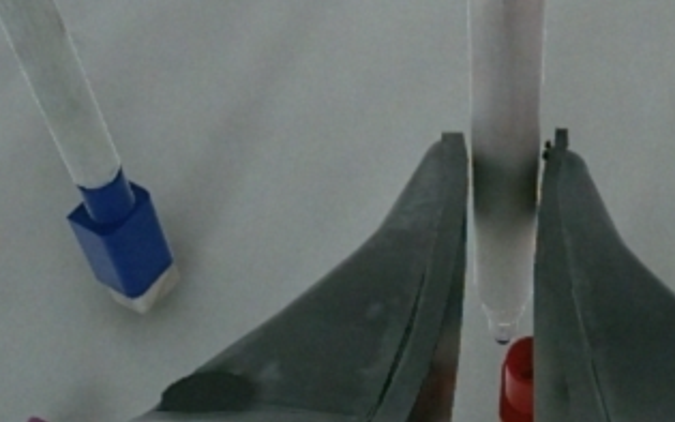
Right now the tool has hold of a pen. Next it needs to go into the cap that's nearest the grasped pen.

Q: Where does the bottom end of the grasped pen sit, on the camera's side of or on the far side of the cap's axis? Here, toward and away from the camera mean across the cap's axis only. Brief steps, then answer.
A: Leading end at [503, 339], cap at [532, 359]
Gap along the axis ≈ 2.5 mm
Pushed straight in, it lands at [503, 347]
Its miss has a component of 11.5 px away from the camera
Scale that way ≈ 5.46 px/mm
Offset = 11.5 / 5.46 = 2.1 mm
So: far side
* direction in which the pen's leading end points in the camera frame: [0.00, 0.75, 0.66]
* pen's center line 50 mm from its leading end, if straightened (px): [499, 143]
